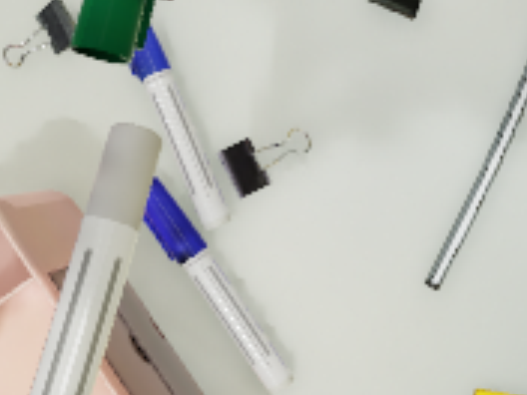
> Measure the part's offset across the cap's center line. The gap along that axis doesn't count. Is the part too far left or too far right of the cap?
right
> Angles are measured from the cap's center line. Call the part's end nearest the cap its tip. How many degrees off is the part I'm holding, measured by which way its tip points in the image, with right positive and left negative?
2°
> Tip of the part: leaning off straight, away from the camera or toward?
Away
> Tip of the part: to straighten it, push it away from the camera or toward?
Toward
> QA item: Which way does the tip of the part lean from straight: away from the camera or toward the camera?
The tip leans 15° away from the camera.
